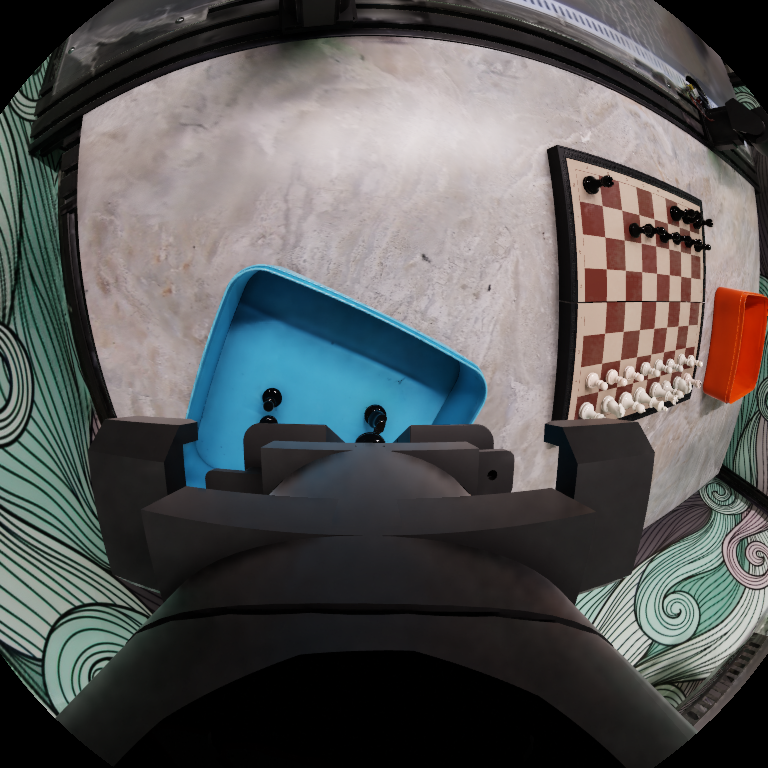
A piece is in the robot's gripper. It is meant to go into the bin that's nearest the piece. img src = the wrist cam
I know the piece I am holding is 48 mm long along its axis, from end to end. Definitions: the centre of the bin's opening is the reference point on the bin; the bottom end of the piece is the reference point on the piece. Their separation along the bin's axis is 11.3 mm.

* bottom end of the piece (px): (370, 446)
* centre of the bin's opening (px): (318, 448)
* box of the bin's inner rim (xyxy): [172, 256, 497, 563]
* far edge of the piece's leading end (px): (371, 461)
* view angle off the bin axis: 30°
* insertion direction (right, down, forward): [-0.16, -0.32, 0.93]
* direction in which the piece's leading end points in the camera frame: [-0.03, -0.16, 0.99]
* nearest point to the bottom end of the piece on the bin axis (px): (318, 457)
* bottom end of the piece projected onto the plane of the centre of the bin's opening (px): (368, 438)

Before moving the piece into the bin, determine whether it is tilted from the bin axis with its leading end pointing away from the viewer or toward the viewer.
away

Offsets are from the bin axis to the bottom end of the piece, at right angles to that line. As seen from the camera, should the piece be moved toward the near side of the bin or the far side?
far

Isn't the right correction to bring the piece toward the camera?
No
